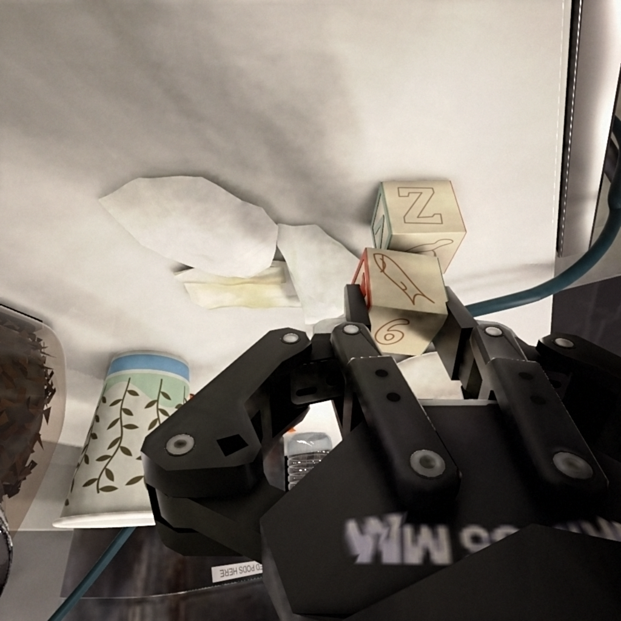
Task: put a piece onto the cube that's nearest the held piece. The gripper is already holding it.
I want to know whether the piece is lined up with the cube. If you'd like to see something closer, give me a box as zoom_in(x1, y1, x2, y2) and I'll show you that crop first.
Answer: zoom_in(300, 190, 570, 460)
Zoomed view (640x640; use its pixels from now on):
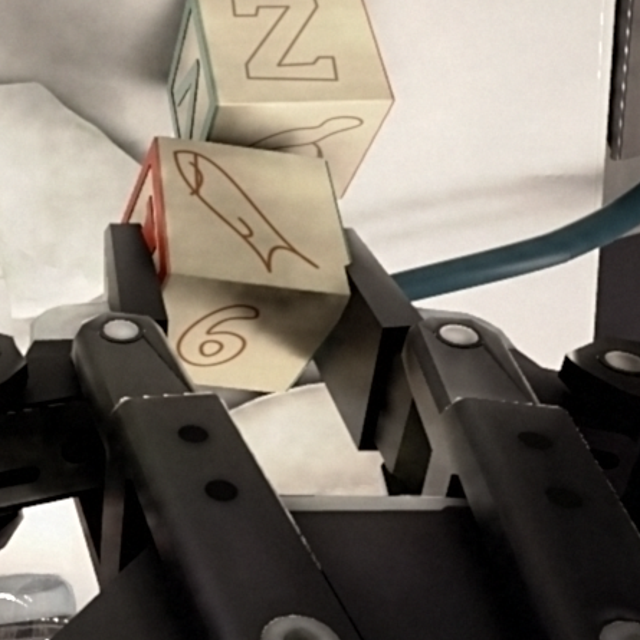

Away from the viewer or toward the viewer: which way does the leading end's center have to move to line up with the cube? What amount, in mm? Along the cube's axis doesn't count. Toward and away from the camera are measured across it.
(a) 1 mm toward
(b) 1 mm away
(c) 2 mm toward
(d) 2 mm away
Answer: a

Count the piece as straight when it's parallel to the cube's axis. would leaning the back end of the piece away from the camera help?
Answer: yes

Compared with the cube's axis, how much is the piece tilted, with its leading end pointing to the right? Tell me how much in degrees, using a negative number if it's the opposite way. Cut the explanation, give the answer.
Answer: 1

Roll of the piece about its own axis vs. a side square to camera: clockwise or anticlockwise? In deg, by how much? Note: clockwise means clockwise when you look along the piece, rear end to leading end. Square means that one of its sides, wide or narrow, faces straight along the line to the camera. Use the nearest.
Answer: Clockwise, 24°

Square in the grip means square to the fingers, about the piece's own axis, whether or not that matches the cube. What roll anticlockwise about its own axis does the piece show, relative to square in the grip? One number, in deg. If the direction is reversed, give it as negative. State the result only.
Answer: -10

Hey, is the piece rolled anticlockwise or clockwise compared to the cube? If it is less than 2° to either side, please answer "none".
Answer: Clockwise

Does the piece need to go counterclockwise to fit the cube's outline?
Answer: Yes

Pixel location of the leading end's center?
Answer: [213, 203]

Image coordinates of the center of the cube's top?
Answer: [283, 157]

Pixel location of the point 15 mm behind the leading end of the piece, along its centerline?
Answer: [222, 268]

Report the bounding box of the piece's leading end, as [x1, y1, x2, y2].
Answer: [111, 133, 327, 263]

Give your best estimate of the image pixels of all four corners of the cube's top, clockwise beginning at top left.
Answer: [215, 105], [397, 100], [341, 202], [184, 206]

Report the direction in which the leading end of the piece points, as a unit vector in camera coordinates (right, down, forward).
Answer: [0.02, -0.80, 0.61]

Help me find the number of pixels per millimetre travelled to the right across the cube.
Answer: 5.8

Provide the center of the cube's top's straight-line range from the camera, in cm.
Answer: 18.1 cm

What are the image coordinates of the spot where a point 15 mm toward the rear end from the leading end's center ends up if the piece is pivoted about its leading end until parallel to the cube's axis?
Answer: [226, 275]

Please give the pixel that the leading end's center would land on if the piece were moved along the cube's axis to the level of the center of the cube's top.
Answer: [208, 177]

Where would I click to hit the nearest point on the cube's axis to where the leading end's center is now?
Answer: [290, 184]
